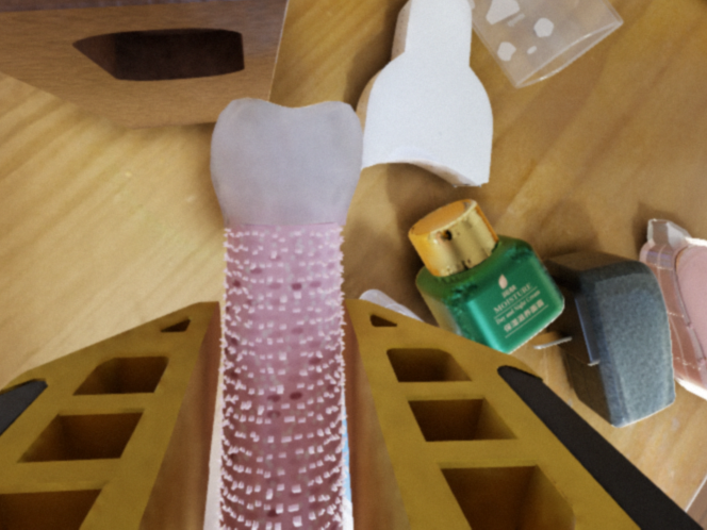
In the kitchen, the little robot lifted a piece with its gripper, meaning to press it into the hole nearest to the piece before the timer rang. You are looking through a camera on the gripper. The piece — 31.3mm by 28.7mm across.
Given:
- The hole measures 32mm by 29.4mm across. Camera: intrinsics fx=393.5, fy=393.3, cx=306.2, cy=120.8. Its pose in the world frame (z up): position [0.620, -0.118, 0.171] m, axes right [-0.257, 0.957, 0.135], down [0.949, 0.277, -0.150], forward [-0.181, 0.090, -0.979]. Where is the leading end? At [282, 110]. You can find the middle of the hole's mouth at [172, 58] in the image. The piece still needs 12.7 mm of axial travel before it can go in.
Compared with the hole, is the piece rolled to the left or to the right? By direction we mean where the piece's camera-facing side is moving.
right
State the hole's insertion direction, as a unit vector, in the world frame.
[-0.93, -0.37, 0.00]
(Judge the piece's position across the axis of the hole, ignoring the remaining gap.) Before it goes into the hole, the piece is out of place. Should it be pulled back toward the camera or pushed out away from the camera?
Pulled back
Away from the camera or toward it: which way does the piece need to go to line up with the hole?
toward
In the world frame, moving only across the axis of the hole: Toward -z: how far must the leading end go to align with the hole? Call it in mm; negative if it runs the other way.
-1.7
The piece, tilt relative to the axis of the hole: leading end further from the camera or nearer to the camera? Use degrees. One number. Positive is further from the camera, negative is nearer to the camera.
-1.3
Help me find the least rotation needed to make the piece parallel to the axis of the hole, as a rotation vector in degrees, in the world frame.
[0, -1, 7]
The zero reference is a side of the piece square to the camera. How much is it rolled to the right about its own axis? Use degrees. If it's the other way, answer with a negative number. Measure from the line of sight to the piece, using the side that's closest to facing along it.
7.6
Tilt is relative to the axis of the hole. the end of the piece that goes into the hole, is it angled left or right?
right
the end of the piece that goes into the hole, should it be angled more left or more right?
left
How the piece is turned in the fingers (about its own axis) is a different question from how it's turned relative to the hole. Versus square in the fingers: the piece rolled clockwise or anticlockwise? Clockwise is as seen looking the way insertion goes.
clockwise
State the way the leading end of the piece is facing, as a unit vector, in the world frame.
[-0.97, -0.26, 0.02]
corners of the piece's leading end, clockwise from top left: [228, 94], [355, 99], [317, 121], [228, 119]
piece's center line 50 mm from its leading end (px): [279, 358]
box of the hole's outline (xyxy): [76, 28, 244, 80]
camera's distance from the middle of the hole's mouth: 8.7 cm
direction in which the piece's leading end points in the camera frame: [0.00, -0.99, 0.13]
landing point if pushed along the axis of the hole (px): [276, 54]
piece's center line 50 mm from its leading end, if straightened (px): [310, 357]
